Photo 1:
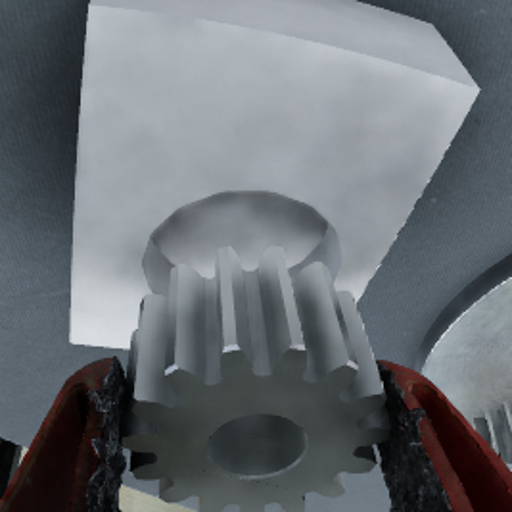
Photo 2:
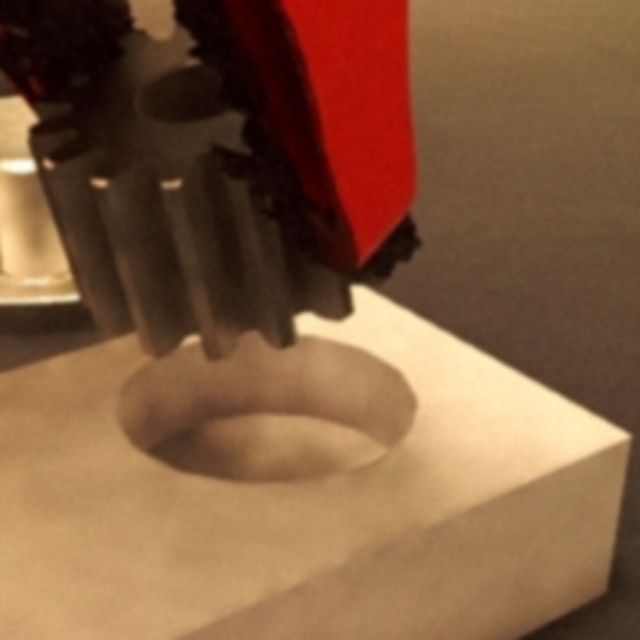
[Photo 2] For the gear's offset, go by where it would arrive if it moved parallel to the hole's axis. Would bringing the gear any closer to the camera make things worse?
Yes

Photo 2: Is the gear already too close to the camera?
Yes

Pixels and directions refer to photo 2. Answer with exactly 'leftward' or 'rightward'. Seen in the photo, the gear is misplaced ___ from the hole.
leftward

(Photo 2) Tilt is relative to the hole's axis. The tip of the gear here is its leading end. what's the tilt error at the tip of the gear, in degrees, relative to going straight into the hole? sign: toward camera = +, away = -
-10.1°

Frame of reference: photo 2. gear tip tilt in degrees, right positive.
9.6

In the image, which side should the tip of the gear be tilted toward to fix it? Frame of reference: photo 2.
Left

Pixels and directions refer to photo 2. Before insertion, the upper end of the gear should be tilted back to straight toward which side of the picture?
Right
